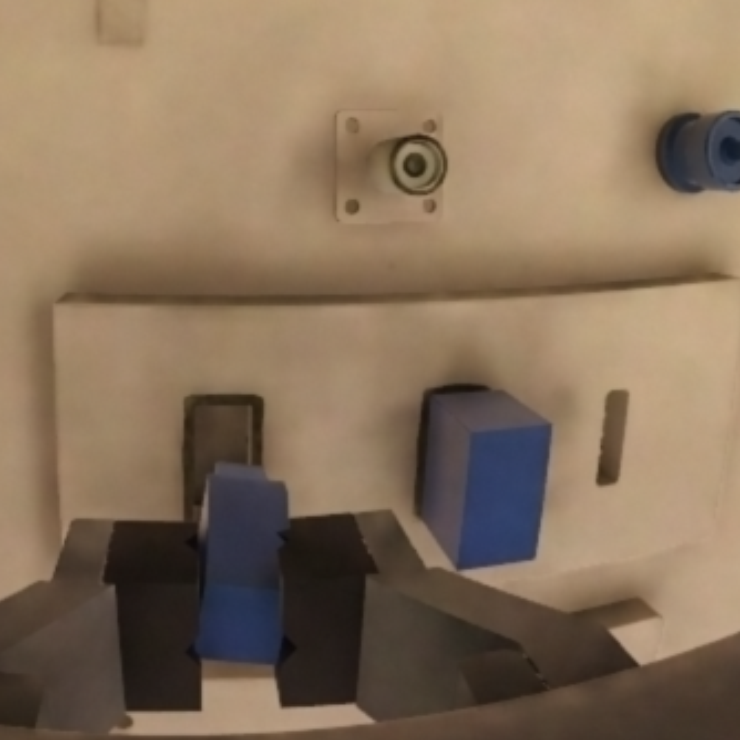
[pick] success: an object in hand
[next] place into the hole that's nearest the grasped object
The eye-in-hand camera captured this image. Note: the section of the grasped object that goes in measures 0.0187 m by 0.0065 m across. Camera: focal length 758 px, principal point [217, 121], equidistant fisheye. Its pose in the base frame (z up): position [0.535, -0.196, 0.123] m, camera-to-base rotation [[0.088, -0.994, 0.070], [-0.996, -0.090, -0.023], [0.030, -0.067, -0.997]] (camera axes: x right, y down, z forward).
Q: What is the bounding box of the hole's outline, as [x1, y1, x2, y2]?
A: [193, 404, 253, 528]
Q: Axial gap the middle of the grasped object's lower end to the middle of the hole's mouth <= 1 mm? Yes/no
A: no
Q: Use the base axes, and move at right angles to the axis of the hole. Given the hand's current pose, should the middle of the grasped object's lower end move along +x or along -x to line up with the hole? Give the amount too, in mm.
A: +x, 3.7 mm
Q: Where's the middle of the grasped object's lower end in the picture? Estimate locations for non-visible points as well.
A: [230, 525]
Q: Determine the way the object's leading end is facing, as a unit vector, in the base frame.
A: [-0.03, 0.00, -1.00]
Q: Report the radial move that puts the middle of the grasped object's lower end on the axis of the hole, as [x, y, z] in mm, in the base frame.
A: [3.7, 0.9, 0.0]
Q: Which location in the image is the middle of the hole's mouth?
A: [222, 468]
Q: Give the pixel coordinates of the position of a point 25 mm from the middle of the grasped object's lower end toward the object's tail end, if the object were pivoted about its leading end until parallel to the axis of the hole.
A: [241, 624]
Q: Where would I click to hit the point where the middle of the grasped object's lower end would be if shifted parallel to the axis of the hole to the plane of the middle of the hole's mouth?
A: [226, 491]
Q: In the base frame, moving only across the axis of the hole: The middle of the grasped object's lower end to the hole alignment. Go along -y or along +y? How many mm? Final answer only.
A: +y, 0.9 mm
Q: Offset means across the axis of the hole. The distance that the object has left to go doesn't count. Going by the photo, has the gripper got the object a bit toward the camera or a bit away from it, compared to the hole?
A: A bit away from the camera, 3.9 mm.
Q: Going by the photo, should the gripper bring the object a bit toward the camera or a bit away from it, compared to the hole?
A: A bit toward the camera, 3.9 mm.
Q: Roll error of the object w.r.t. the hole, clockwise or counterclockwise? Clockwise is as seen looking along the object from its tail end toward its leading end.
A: clockwise
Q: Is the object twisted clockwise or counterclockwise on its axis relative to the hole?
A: clockwise
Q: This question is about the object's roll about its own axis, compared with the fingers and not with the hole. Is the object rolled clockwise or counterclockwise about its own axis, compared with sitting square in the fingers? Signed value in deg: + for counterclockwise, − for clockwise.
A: -9
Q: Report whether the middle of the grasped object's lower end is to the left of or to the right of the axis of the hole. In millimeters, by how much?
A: right, 0.2 mm
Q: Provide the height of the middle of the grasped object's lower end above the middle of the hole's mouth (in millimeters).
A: 11.7 mm
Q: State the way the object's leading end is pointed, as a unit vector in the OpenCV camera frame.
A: [-0.03, 0.10, 0.99]
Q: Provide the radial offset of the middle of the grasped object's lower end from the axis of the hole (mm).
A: 3.9 mm
